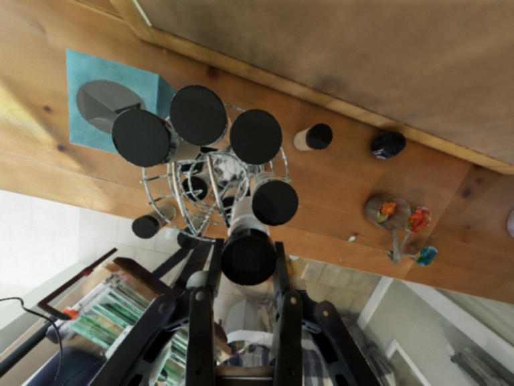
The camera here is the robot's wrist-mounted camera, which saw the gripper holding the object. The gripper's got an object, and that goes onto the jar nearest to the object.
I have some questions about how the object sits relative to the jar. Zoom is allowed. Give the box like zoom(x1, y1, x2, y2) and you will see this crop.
zoom(200, 190, 300, 290)
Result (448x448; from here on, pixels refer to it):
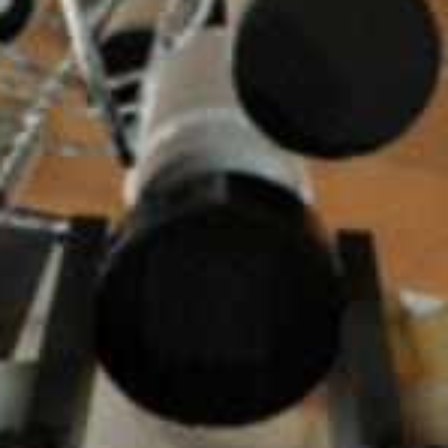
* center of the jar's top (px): [219, 226]
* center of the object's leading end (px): [219, 278]
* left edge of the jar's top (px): [125, 230]
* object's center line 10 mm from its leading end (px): [219, 312]
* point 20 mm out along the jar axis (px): [220, 283]
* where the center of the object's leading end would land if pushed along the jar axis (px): [218, 219]
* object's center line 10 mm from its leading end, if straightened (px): [220, 314]
